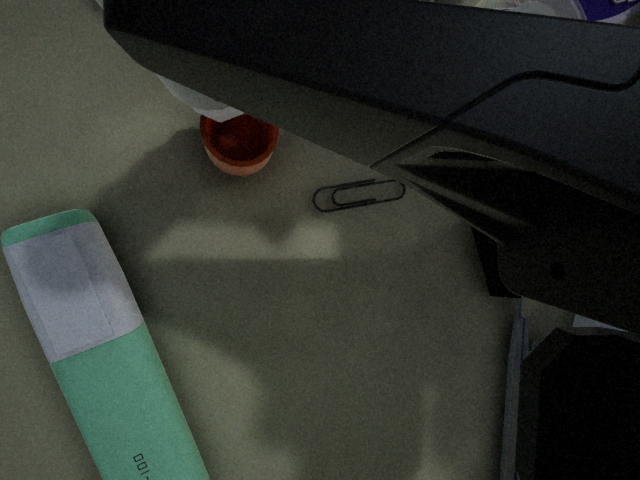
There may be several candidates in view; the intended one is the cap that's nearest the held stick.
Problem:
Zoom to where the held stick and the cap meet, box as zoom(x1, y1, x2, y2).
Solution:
zoom(110, 0, 340, 230)
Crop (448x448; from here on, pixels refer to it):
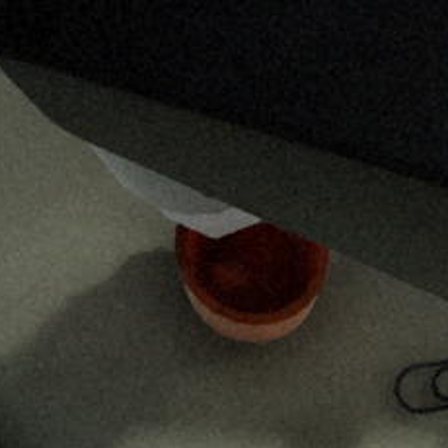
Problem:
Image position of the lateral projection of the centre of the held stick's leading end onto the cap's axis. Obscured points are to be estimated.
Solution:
(254, 237)
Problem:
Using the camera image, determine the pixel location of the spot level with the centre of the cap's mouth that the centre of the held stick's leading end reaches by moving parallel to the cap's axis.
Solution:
(215, 188)
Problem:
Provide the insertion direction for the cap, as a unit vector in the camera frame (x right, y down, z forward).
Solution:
[-0.23, -0.04, 0.97]
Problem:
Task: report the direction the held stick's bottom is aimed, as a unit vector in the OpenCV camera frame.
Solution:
[-0.13, -0.07, 0.99]
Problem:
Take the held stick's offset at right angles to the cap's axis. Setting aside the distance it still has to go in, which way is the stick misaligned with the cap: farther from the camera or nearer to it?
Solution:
Farther
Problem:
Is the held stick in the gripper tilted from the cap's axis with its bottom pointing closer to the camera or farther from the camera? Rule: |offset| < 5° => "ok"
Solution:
ok
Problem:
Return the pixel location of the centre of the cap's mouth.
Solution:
(254, 248)
